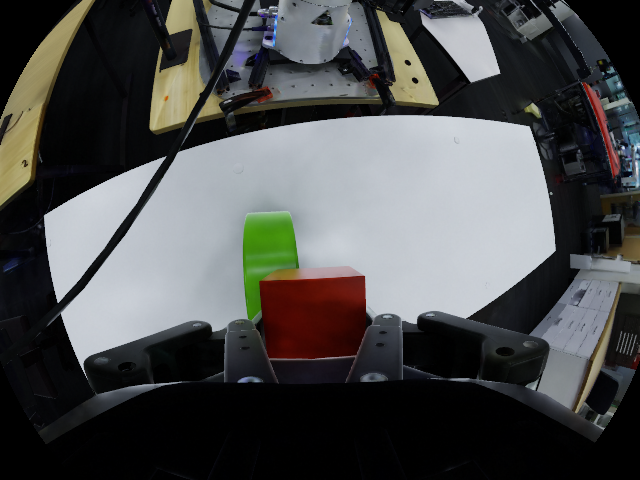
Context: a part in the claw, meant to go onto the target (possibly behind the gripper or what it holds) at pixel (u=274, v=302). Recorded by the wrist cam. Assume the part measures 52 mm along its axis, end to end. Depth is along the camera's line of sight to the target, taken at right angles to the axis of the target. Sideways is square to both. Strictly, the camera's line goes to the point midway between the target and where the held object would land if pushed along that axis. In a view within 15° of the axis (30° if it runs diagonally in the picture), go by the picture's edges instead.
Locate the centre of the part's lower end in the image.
[314, 303]

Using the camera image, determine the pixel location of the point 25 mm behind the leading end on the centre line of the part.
[314, 313]

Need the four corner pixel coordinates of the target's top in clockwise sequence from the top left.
[243, 287], [300, 283], [303, 315], [247, 320]

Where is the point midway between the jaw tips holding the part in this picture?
[314, 317]

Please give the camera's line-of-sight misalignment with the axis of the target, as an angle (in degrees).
14°

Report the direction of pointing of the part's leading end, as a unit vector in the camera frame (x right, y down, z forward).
[-0.02, 0.02, 1.00]

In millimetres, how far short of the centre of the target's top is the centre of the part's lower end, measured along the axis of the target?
Hard to tell when looking along the axis: roughly 0 to 10 mm. A side view would help.

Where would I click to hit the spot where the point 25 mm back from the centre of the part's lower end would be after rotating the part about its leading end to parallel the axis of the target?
[322, 313]

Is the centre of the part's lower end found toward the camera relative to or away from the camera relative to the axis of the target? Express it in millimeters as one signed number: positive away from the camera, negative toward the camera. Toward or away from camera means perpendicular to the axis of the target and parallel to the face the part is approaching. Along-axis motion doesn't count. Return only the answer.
10.0

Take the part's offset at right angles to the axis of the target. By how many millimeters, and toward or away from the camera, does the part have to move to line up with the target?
10.0 mm toward the camera.

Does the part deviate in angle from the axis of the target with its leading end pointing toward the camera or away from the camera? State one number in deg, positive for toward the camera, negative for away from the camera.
-4

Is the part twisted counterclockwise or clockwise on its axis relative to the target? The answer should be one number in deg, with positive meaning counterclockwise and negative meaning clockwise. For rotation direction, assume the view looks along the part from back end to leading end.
-1

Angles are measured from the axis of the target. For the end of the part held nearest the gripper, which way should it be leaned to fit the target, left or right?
right

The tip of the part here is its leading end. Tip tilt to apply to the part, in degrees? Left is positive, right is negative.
+10°

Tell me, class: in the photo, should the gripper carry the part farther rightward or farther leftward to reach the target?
It should carry it farther leftward.

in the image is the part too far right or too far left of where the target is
too far right
